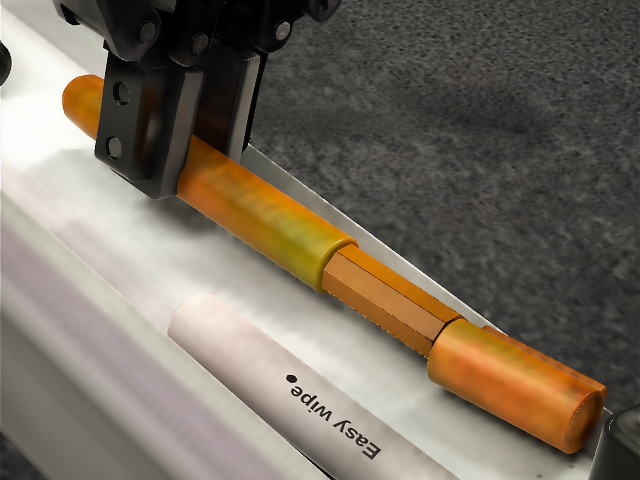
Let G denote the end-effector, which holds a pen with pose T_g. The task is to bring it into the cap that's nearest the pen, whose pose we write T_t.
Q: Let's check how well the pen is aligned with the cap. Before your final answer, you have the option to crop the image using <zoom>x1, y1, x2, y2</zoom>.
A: <zoom>240, 240, 470, 470</zoom>
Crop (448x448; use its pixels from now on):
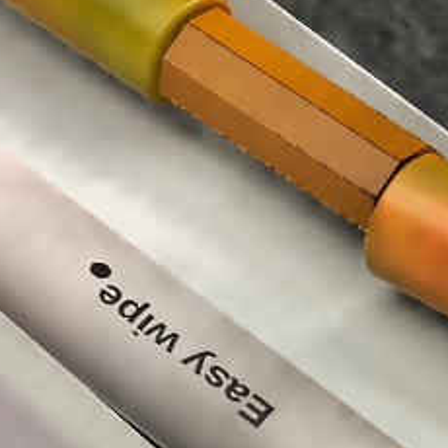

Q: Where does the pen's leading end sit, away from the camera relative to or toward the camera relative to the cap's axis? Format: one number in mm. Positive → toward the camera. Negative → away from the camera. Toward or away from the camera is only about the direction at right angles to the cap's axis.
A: -2.6

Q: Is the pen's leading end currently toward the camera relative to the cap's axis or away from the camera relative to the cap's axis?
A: Away

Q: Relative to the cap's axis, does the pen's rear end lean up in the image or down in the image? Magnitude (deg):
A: Up, 5 degrees

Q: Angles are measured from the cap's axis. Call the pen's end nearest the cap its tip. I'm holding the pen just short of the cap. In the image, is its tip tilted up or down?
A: Down

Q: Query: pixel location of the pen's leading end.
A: [407, 195]

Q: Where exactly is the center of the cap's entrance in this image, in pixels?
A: [404, 215]

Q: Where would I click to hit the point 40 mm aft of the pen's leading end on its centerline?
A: [171, 39]

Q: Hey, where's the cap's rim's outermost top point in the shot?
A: [434, 160]

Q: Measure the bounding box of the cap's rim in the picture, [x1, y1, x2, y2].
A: [367, 159, 442, 270]

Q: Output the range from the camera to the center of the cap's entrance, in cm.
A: 45.1 cm

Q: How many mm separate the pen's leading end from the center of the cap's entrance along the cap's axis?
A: 2.3 mm

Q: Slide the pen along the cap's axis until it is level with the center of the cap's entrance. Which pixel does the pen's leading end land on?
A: [422, 203]

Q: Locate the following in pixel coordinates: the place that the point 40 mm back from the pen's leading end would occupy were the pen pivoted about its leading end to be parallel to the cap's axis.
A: [155, 61]

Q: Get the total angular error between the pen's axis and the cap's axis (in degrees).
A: 5 degrees
